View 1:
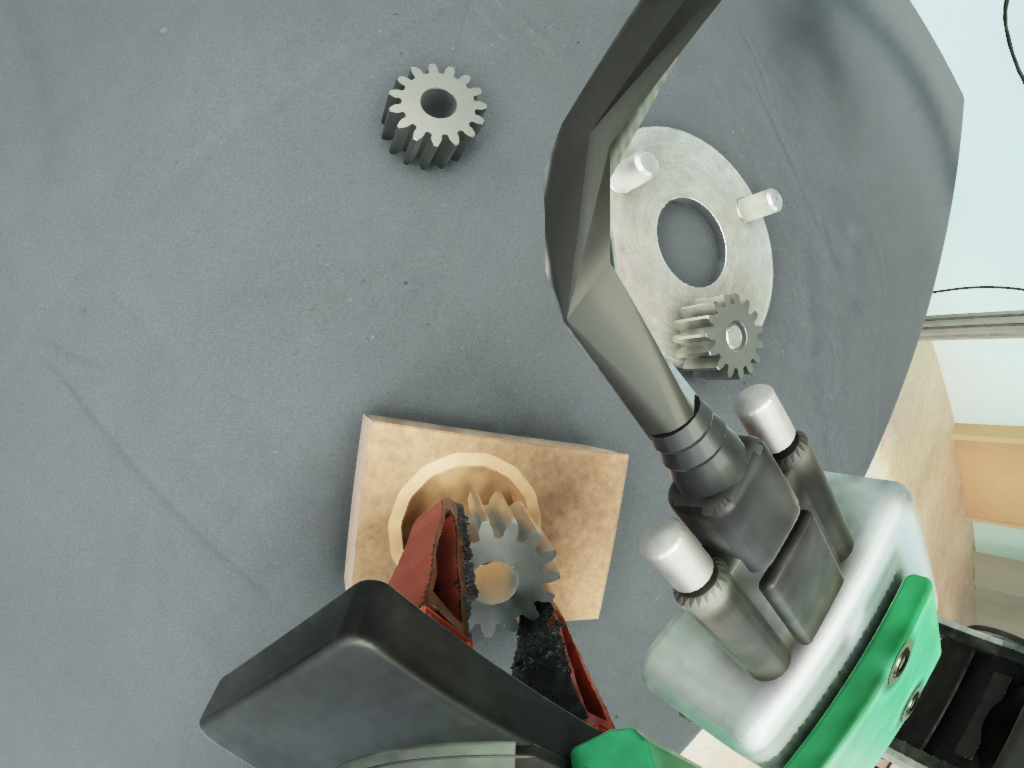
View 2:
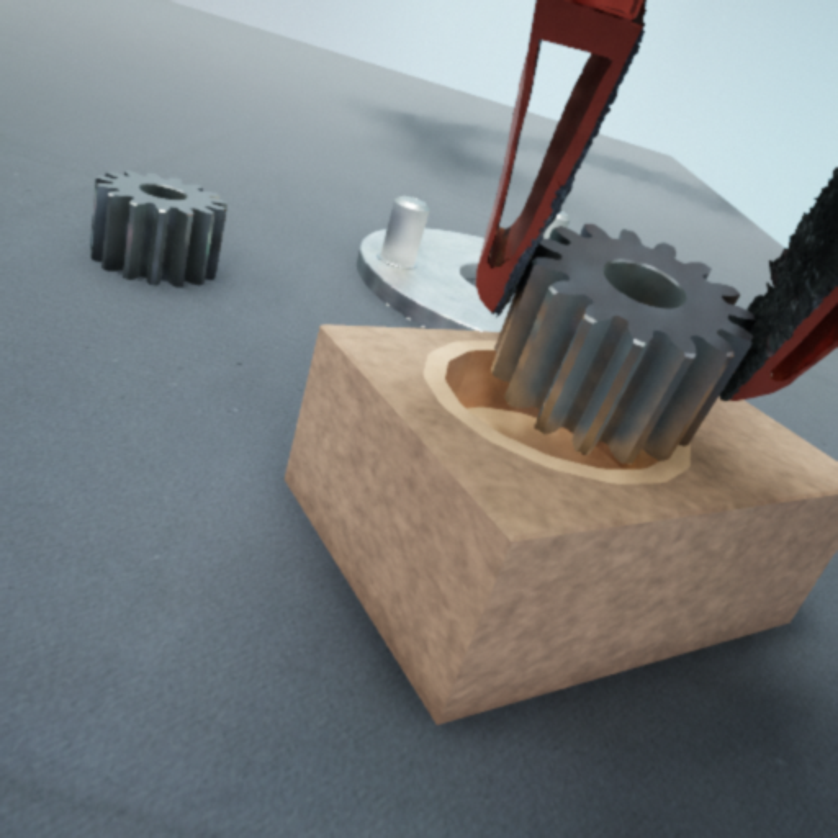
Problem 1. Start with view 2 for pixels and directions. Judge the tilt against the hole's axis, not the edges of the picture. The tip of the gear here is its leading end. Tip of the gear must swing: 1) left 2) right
2
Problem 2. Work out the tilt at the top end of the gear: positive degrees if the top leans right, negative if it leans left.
+3°
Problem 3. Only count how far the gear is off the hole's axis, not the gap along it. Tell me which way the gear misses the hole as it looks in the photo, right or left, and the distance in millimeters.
Right, 5 millimeters
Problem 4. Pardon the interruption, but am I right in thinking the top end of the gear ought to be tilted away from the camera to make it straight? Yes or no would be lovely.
Yes
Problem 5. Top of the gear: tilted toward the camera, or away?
Toward
